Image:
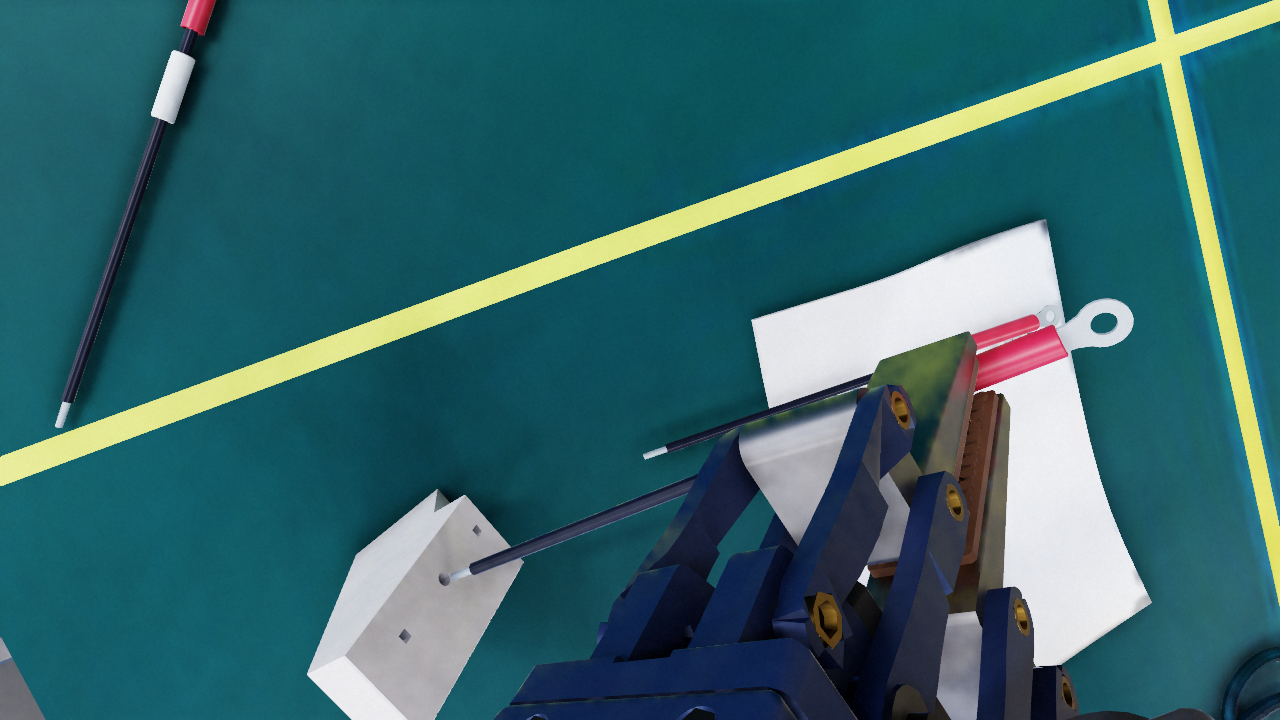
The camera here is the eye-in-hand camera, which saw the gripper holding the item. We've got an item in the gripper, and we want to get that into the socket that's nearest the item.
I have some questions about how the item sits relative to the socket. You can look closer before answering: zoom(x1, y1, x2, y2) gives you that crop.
zoom(410, 520, 510, 620)
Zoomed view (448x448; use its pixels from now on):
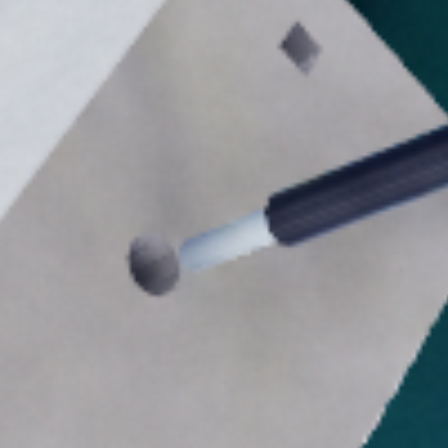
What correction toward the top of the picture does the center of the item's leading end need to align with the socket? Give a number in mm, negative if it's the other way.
0.7
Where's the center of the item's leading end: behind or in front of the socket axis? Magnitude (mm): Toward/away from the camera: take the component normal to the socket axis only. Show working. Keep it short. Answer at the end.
Leading end at [190, 255], socket at [153, 264]
Gap along the axis ≈ 2.1 mm
Pushed straight in, it lands at [172, 265]
Its miss has a component of 16.0 px away from the viewer
Scale that way ≈ 10.32 px/mm
Offset = 16.0 / 10.32 = 1.6 mm
Final answer: 1.6 mm behind
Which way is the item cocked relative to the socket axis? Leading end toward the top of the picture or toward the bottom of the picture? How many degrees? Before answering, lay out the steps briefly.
Leading end at [190, 255]
20 mm back along its center line: [385, 180]
If it were straight, that would be at [377, 158]
The difference has a component of 22.7 px toward the bottom of the picture
At about 14.33 px/mm, that's 22.7 / 14.33 = 1.6 mm
Its rear end leans asin(1.6 / 20) = 5° that way, so its leading end points toward the top of the picture
Final answer: 5° up
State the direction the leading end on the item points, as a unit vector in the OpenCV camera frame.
[-0.80, 0.39, 0.46]
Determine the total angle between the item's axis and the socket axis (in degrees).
5
